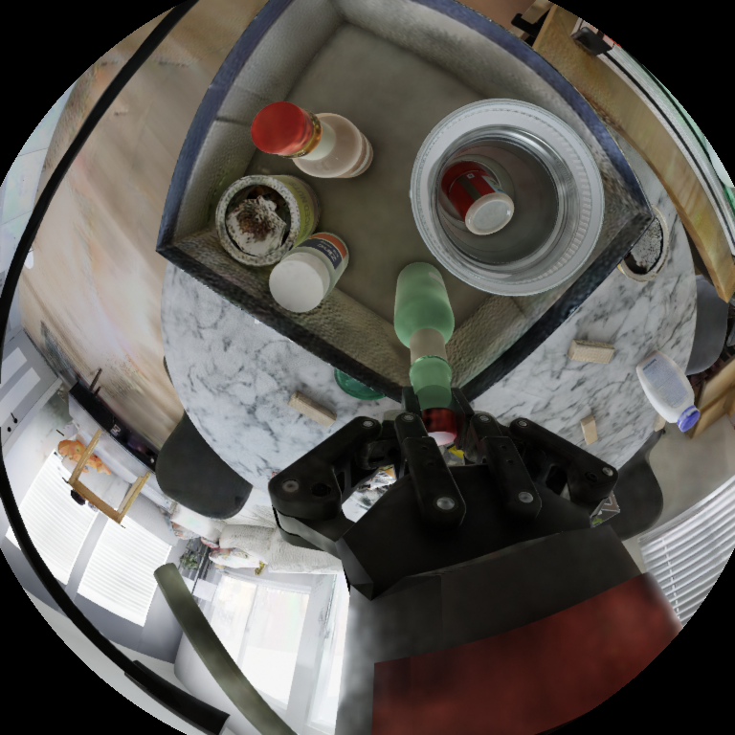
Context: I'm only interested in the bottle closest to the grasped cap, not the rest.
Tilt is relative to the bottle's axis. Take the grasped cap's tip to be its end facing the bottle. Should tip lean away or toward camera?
away

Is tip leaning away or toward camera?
toward

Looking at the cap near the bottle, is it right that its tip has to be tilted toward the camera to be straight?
No

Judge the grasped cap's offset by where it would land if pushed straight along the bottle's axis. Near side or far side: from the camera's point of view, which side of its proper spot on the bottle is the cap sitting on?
Far side

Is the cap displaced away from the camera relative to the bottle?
Yes

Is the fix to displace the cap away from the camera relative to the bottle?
No
